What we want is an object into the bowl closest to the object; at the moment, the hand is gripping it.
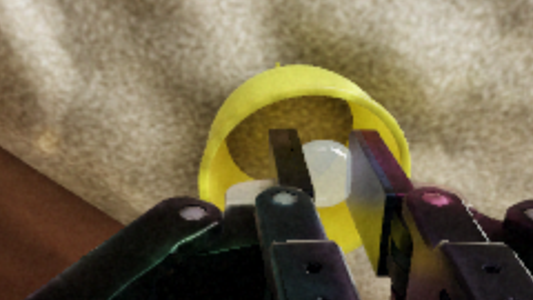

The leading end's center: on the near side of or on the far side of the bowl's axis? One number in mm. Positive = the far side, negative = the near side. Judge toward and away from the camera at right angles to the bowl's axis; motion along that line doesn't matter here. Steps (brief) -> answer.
Leading end at (319, 168), bowl at (305, 183)
Gap along the axis ≈ 2.5 mm
Pushed straight in, it lands at (317, 163)
Its miss has a component of 15.0 px to the near side
Scale that way ≈ 3.0 px/mm
Offset = 15.0 / 3.0 = 5.0 mm
So: -5.0

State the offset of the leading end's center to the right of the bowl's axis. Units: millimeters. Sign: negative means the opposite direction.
5.0

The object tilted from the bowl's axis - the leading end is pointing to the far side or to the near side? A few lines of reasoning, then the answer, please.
If it were straight, the object would be seen about 35° from end-on
It's seen about 26° from end-on
Its rear end leans 35 - 26 = 9° to the near side, so its leading end points to the far side
So: Far side

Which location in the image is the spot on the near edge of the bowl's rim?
(277, 101)

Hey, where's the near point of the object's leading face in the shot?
(310, 139)

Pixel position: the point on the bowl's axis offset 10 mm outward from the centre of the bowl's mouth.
(311, 204)

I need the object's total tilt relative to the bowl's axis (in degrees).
8°
